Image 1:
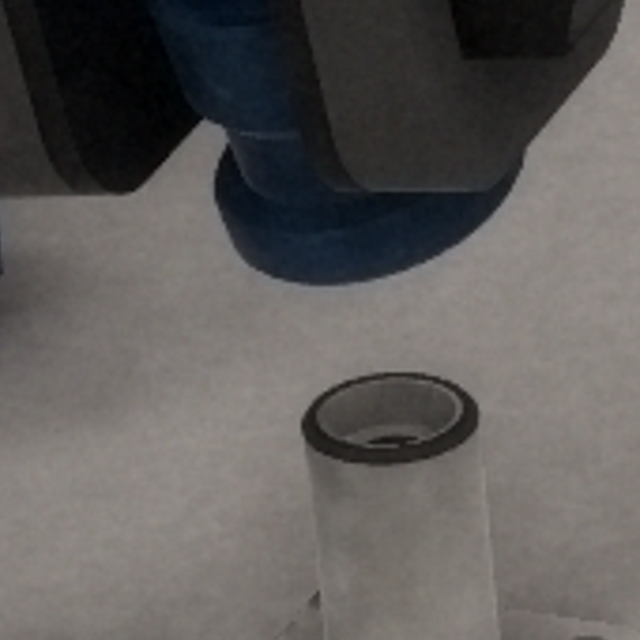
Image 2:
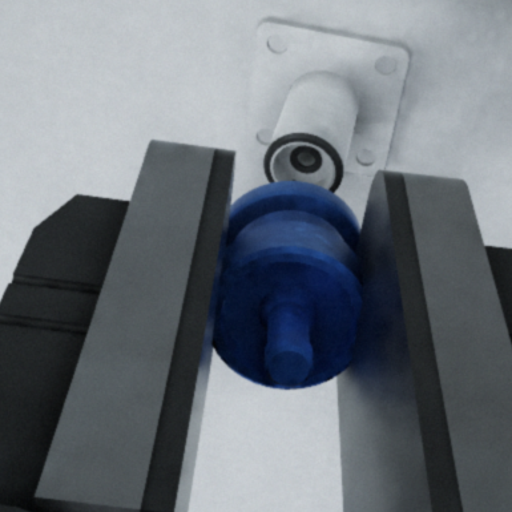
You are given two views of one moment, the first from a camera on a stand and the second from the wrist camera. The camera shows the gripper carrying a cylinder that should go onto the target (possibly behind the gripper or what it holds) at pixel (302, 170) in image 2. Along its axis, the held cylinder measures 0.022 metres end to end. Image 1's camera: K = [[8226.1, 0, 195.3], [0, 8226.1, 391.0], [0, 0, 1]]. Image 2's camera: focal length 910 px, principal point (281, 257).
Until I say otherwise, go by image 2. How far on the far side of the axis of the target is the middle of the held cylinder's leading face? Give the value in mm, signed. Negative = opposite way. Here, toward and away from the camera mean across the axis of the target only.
2.3
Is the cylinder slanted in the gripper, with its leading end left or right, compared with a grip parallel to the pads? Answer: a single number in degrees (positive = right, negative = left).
0.0
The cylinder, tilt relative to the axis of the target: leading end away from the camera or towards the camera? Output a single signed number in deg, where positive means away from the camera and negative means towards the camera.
14.7
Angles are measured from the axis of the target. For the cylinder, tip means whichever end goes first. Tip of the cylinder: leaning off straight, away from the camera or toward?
Away
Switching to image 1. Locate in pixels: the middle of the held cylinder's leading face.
(380, 195)
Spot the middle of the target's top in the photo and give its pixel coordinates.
(388, 412)
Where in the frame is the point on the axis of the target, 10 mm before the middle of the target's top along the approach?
(371, 223)
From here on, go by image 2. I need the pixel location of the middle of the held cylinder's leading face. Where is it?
(288, 247)
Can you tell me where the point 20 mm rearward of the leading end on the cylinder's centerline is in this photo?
(289, 353)
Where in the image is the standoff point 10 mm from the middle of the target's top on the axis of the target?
(286, 224)
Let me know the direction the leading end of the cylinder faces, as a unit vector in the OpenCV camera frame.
[0.00, -0.42, 0.91]
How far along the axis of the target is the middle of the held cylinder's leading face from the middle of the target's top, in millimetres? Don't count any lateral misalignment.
10.2 mm
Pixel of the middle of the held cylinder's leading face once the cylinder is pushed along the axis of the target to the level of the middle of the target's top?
(304, 190)
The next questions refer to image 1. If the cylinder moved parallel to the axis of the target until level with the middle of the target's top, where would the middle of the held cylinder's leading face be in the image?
(398, 387)
